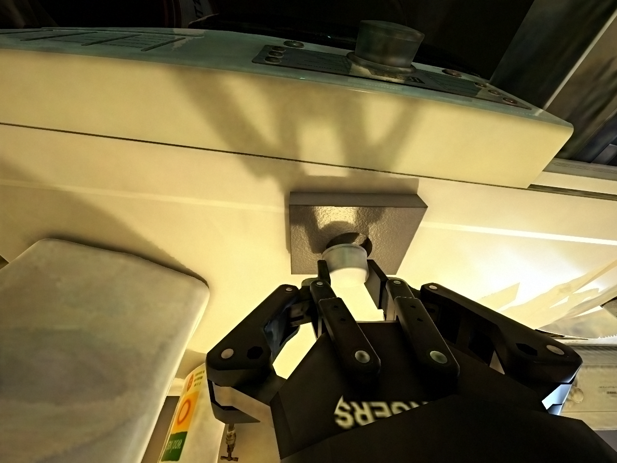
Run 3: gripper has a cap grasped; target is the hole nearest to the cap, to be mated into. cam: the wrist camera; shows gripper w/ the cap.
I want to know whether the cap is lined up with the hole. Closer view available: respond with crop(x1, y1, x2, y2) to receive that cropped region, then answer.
crop(290, 210, 390, 310)
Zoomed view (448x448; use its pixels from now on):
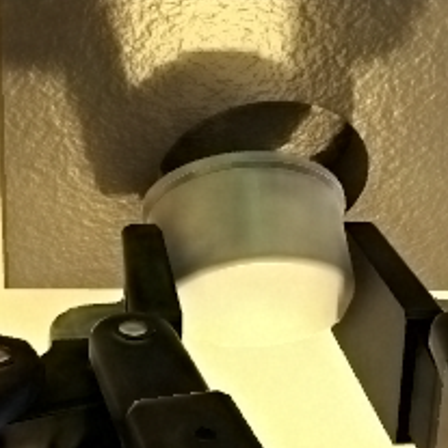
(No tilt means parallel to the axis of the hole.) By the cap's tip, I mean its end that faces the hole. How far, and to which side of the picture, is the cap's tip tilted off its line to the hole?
4° to the right
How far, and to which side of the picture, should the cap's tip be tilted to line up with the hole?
4° to the left
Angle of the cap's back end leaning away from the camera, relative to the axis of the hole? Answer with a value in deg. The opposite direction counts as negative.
11
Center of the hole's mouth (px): (262, 180)
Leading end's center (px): (241, 208)
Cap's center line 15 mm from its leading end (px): (251, 280)
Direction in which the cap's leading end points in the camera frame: [-0.01, -0.78, 0.63]
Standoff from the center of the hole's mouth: 6.2 mm
